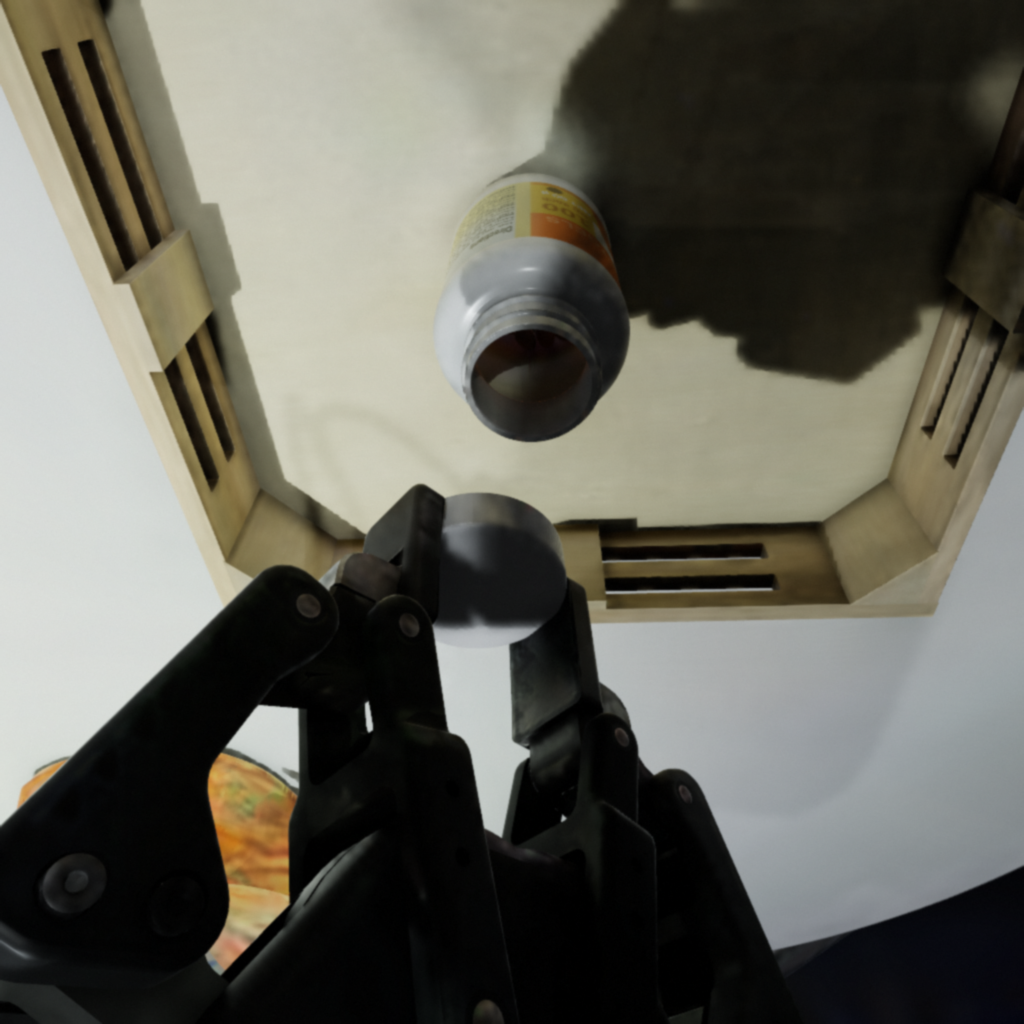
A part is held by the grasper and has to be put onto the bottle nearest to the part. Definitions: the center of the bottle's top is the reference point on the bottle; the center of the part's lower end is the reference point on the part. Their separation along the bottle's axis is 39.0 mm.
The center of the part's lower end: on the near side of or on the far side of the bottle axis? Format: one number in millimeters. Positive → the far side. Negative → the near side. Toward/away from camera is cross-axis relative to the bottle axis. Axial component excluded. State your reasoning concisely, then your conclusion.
Leading end at (478, 559), bottle at (531, 386)
Gap along the axis ≈ 39.0 mm
Pushed straight on, it lands at (486, 465)
Its miss has a component of 80.7 px to the far side
Scale that way ≈ 3.14 px/mm
Offset = 80.7 / 3.14 = 25.7 mm
So: 25.7

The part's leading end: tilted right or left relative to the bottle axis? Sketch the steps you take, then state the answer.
Leading end at (478, 559)
10 mm back along its center line: (479, 588)
If it were straight, that would be at (476, 588)
The difference has a component of 2.8 px right
At about 4.35 px/mm, that's 2.8 / 4.35 = 0.6 mm
Its back end leans asin(0.6 / 10) = 3° that way, so its leading end points left
So: Left
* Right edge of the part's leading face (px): (562, 558)
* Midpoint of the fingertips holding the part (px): (480, 555)
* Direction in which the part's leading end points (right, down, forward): [-0.05, -0.63, 0.78]
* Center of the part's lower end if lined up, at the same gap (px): (531, 474)
